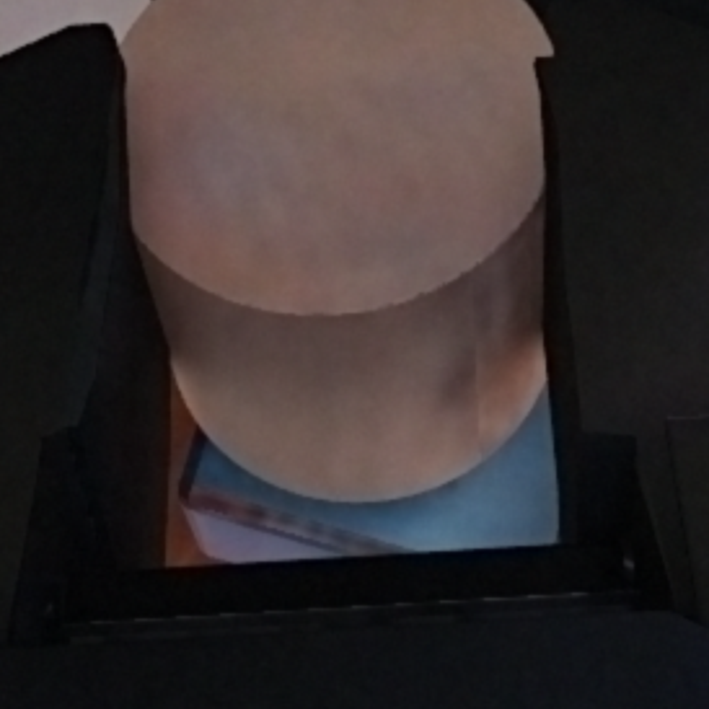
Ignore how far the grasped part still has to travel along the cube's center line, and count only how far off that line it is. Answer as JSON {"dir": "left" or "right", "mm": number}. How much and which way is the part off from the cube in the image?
{"dir": "left", "mm": 4.1}
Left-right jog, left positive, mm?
-4.1 mm
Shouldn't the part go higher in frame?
No
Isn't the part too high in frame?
Yes
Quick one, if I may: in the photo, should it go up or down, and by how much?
Down, 2.3 mm
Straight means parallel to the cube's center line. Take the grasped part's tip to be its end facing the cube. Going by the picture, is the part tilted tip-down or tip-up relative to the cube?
tip-down
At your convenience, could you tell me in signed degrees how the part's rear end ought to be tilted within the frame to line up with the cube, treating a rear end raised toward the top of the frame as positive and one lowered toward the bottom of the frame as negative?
-12.0°
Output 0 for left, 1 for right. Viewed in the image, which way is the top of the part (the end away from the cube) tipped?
0
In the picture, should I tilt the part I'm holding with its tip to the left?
Yes
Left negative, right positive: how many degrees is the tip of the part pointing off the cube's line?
5.1°
